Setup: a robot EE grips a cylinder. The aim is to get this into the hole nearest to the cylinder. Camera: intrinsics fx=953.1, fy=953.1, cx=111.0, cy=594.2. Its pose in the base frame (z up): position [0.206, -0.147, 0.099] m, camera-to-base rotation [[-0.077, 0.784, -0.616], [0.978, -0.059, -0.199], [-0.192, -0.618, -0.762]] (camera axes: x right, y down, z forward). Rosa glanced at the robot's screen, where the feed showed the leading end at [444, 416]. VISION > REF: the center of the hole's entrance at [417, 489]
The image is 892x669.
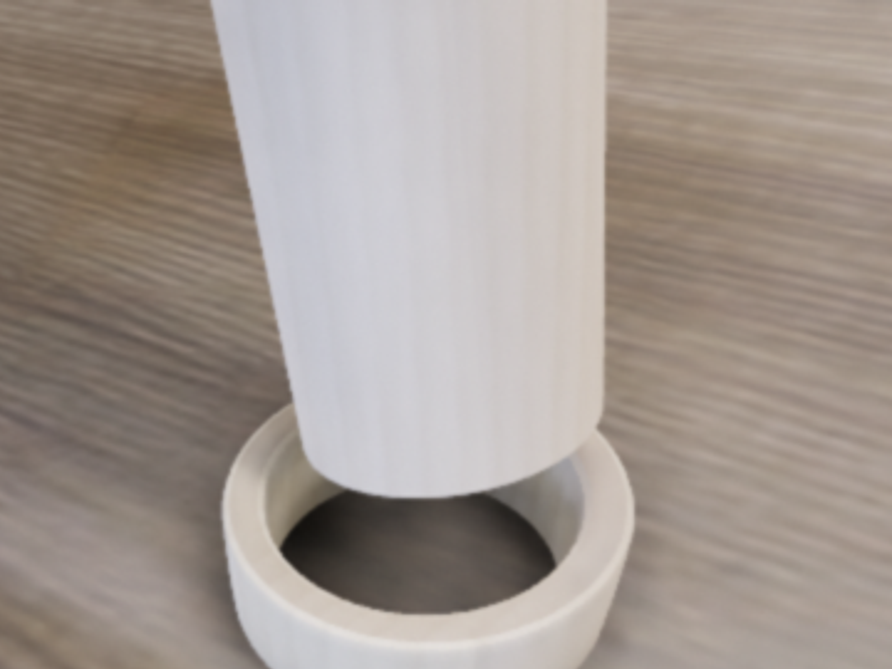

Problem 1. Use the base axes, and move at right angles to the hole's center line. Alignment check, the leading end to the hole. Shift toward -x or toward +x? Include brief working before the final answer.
Move to the right ≈ -2.1 mm, along [0.18, 0.98, 0.00]
Move away from the viewer ≈ -5.8 mm, along [-0.98, 0.18, 0.00]
x: -2.1 × 0.18 + -5.8 × -0.98 = 5.3 mm
Final answer: +x

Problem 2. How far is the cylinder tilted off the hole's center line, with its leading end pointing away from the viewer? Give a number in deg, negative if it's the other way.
-11

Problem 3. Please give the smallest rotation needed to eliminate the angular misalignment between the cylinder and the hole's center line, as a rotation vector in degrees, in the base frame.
[-7, 12, 0]

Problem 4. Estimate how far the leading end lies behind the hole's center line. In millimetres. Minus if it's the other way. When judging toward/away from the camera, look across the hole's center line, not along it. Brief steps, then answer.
Leading end at [444, 416], hole at [417, 489]
Gap along the axis ≈ 5.3 mm
Pushed straight in, it lands at [441, 452]
Its miss has a component of 37.9 px away from the viewer
Scale that way ≈ 6.51 px/mm
Offset = 37.9 / 6.51 = 5.8 mm
Final answer: 5.8

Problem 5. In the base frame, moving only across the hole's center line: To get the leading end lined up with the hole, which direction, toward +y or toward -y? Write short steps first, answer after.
Move to the right ≈ -2.1 mm, along [0.18, 0.98, 0.00]
Move away from the viewer ≈ -5.8 mm, along [-0.98, 0.18, 0.00]
y: -2.1 × 0.98 + -5.8 × 0.18 = -3.1 mm
Final answer: -y

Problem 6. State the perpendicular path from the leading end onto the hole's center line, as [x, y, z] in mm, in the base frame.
[5.3, -3.1, 0.0]

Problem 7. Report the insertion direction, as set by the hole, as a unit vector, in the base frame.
[0.00, 0.00, -1.00]

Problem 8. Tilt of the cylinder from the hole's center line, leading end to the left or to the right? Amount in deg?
right, 9°

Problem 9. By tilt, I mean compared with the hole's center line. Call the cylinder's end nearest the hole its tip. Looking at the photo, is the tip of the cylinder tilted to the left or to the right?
To the right.

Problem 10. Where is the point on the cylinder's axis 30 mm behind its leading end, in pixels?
[415, 120]

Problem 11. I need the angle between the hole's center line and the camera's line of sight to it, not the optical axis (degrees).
44°

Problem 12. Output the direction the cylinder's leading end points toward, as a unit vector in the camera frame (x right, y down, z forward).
[0.29, 0.76, 0.58]
